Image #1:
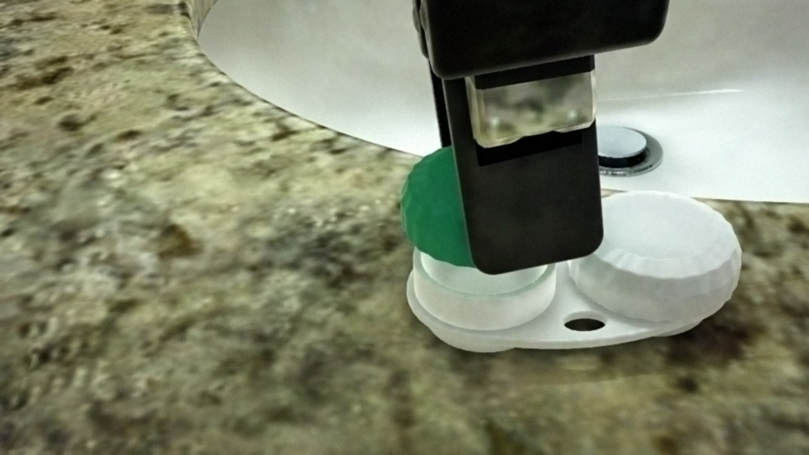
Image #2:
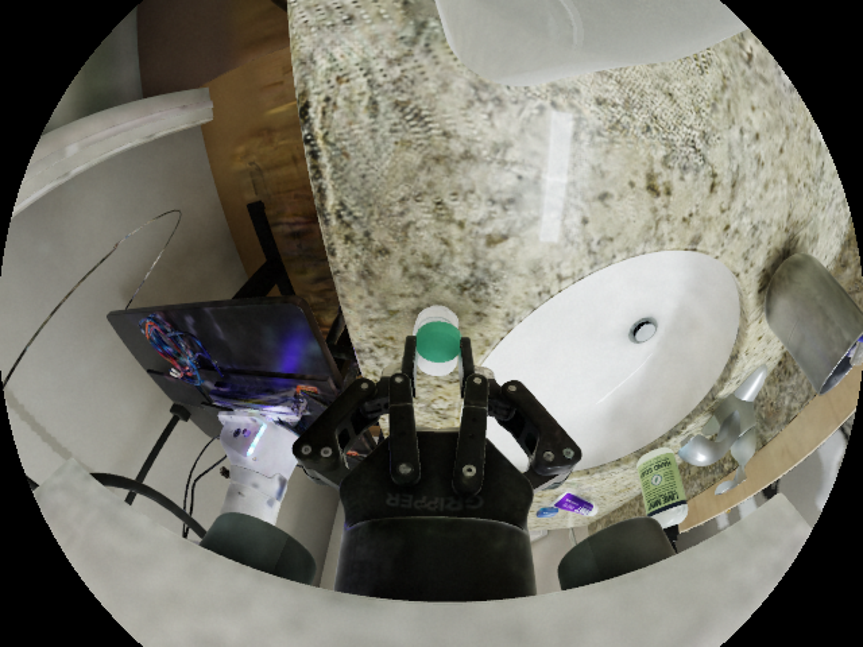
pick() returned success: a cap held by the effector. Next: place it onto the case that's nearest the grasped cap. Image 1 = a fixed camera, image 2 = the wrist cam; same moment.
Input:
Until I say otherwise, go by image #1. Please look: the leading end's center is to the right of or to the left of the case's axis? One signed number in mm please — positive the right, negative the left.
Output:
0.6

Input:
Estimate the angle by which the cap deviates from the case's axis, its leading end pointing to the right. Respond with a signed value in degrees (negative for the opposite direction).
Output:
1

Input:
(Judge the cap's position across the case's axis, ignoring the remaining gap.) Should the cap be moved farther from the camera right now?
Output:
No

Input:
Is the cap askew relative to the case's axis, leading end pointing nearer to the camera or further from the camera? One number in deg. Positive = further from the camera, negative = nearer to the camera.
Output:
-1

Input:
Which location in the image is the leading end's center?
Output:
(487, 218)

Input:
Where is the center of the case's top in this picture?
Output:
(484, 253)

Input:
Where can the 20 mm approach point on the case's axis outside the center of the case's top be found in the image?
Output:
(485, 161)

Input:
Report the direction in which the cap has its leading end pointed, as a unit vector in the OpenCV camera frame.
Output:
[0.06, 0.83, 0.55]

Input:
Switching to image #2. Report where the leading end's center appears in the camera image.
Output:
(438, 338)

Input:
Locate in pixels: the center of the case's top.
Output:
(436, 331)

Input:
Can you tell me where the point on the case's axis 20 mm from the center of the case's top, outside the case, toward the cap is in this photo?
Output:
(434, 352)

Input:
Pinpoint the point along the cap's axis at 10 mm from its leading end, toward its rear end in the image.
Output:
(437, 349)

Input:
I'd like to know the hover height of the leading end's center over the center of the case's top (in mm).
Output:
6.4 mm

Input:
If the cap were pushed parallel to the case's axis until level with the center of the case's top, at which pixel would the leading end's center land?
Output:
(439, 332)

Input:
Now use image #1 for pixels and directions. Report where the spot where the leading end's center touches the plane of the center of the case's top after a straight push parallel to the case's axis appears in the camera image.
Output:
(487, 246)

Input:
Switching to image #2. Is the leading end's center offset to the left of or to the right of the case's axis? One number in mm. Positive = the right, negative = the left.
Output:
2.1
